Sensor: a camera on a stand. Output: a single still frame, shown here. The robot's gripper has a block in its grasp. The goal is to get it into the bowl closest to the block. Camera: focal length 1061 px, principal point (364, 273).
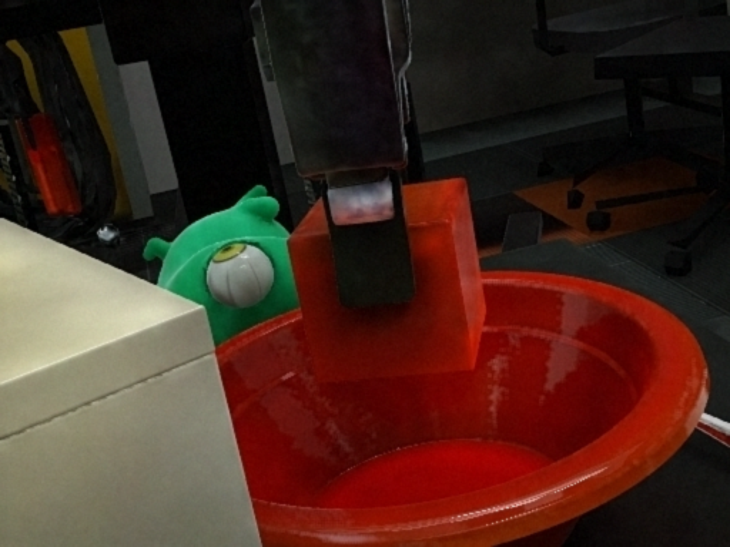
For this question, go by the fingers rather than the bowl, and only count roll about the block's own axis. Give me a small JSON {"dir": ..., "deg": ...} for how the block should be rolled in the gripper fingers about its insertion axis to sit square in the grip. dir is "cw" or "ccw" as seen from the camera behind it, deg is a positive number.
{"dir": "ccw", "deg": 8.3}
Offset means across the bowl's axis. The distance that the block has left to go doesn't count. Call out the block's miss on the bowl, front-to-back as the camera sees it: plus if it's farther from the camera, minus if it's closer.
+2 mm
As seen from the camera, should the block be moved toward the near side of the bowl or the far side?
near
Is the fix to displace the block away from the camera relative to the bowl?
No
